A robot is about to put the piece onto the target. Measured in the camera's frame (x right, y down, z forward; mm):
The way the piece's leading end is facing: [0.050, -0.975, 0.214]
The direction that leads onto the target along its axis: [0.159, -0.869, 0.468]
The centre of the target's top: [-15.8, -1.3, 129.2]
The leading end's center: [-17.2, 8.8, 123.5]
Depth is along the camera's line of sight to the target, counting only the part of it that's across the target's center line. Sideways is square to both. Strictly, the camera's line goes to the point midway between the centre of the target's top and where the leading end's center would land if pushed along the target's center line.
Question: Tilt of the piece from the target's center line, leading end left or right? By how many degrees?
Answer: 9° left
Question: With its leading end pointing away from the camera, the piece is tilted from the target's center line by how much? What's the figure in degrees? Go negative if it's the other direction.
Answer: -14
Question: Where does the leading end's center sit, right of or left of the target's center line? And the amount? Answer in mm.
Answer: 0 mm
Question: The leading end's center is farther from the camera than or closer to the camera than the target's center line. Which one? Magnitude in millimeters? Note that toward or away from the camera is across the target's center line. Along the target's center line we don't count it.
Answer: 0 mm
